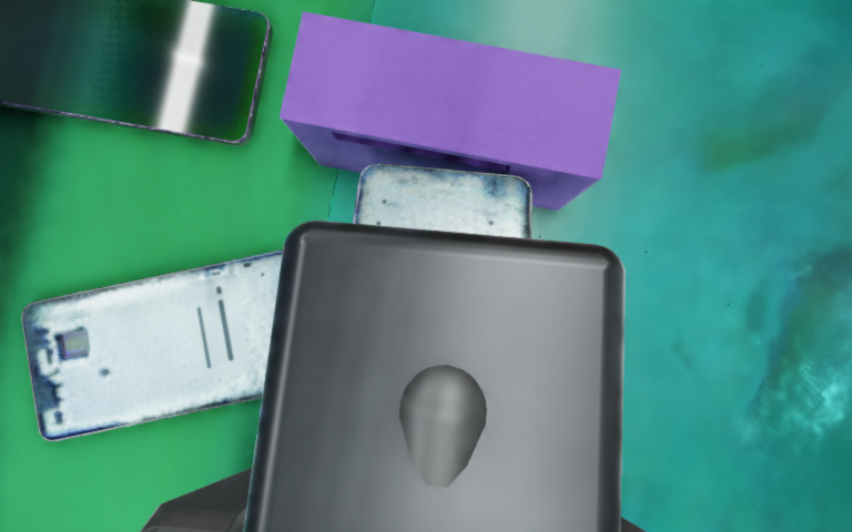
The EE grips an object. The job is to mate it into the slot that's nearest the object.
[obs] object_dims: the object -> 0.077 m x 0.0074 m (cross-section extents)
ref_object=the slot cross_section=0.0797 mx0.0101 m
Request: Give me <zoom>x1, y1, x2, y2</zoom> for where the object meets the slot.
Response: <zoom>240, 0, 610, 370</zoom>
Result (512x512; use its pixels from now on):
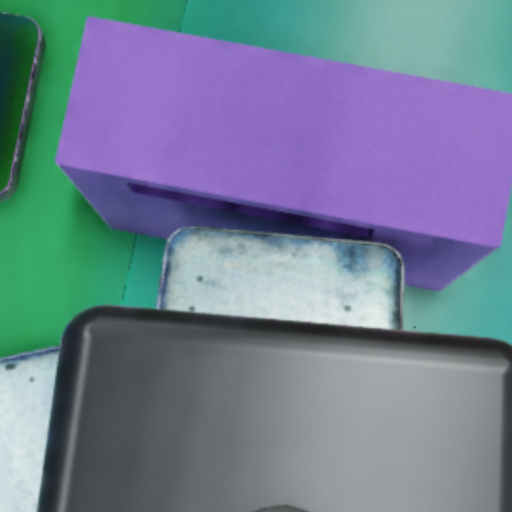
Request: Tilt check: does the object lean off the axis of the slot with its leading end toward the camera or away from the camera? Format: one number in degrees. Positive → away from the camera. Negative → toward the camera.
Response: 16
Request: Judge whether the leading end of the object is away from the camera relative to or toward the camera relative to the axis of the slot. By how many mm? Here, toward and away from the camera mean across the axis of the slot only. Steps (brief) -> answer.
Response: Leading end at [286, 239], slot at [250, 210]
Gap along the axis ≈ 5.3 mm
Pushed straight in, it lands at [289, 223]
Its miss has a component of 5.0 px away from the camera
Scale that way ≈ 0.85 px/mm
Offset = 5.0 / 0.85 = 5.9 mm
=> 5.9 mm away
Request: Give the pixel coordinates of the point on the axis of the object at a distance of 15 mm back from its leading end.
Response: [282, 280]
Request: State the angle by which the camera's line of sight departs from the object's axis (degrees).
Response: 60
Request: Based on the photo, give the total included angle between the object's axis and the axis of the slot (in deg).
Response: 16
